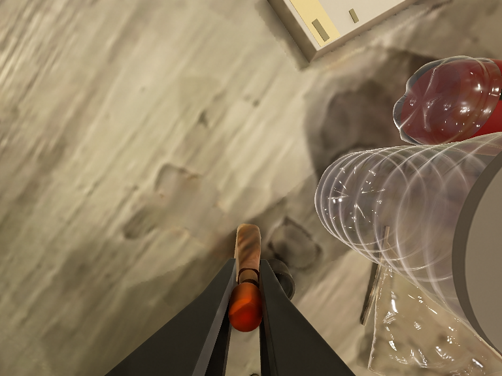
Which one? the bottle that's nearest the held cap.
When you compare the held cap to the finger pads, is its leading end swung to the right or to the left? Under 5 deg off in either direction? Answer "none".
none
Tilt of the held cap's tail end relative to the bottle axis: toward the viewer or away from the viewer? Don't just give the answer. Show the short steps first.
If it were straight, the held cap would be seen about 31° from end-on
It's seen about 28° from end-on
Its tail end leans 31 - 28 = 3° toward the viewer, so its leading end points away from the viewer
=> Toward
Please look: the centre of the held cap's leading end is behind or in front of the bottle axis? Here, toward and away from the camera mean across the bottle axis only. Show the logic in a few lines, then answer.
Leading end at [246, 296], bottle at [249, 288]
Gap along the axis ≈ 11.5 mm
Pushed straight on, it lands at [245, 281]
Its miss has a component of 6.9 px toward the viewer
Scale that way ≈ 2.09 px/mm
Offset = 6.9 / 2.09 = 3.3 mm
=> In front
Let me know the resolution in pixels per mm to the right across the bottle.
2.2
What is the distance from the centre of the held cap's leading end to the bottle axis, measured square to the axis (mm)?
3.6 mm
